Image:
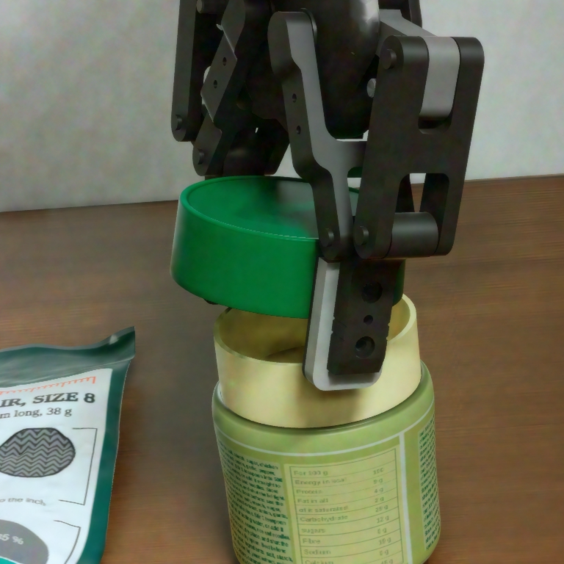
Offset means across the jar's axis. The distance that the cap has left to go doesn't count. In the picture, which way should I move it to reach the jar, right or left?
right
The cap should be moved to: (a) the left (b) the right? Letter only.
b
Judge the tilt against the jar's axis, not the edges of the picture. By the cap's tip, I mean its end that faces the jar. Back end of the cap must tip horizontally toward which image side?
Left
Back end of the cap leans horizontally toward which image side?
Right
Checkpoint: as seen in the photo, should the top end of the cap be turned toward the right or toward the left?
left
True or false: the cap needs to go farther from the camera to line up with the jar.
True
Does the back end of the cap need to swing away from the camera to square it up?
No
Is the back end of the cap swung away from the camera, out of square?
Yes
